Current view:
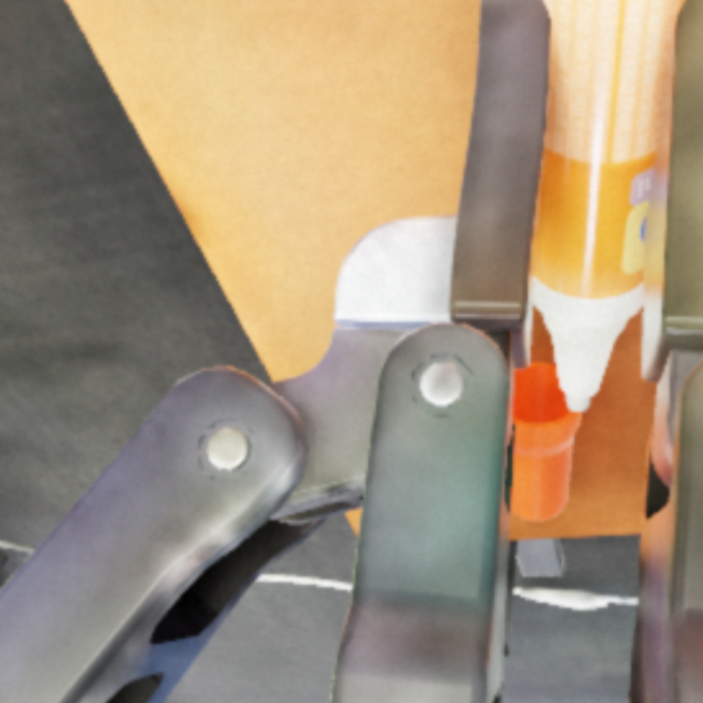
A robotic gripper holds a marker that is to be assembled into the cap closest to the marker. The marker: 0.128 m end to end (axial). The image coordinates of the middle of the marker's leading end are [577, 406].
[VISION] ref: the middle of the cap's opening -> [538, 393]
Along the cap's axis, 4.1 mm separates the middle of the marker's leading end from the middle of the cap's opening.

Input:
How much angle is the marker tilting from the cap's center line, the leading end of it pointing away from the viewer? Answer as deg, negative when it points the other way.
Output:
1

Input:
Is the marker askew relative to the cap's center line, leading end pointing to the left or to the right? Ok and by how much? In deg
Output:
1 degree left

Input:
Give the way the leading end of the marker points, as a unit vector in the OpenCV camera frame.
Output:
[0.03, 0.70, 0.71]

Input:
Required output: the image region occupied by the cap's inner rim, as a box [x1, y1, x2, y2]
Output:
[499, 366, 577, 423]

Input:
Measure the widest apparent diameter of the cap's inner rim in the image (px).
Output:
79

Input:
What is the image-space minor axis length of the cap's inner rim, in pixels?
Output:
57

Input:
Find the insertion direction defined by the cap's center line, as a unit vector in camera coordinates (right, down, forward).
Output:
[0.04, 0.71, 0.70]

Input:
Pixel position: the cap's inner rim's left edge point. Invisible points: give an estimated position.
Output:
[499, 392]

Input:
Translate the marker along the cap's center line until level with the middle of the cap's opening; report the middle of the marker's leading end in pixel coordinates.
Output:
[576, 424]

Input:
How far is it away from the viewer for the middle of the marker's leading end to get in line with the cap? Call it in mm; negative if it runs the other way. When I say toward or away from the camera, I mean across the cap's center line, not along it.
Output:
6.1

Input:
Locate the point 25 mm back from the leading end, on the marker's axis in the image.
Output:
[587, 281]

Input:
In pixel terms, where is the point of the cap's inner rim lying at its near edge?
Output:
[536, 423]
